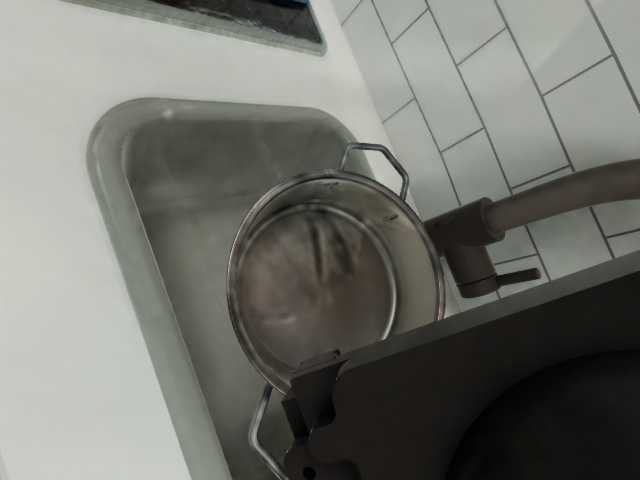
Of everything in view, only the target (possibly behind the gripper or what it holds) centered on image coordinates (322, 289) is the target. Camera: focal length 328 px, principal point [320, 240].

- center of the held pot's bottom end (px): [321, 288]
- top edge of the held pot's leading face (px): [298, 206]
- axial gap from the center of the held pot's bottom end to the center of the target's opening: 22.8 mm
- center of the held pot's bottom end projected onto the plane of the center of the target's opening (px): [296, 296]
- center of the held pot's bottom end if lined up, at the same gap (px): [348, 282]
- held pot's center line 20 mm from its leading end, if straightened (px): [348, 279]
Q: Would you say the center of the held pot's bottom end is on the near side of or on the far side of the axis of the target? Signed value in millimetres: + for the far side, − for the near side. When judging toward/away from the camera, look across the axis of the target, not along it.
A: -19.2
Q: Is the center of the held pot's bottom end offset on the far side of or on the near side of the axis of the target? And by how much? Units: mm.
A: near side, 19.2 mm
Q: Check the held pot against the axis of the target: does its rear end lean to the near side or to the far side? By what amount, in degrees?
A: near side, 16 degrees
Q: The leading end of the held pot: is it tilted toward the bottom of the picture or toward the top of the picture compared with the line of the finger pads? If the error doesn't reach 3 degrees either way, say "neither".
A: neither
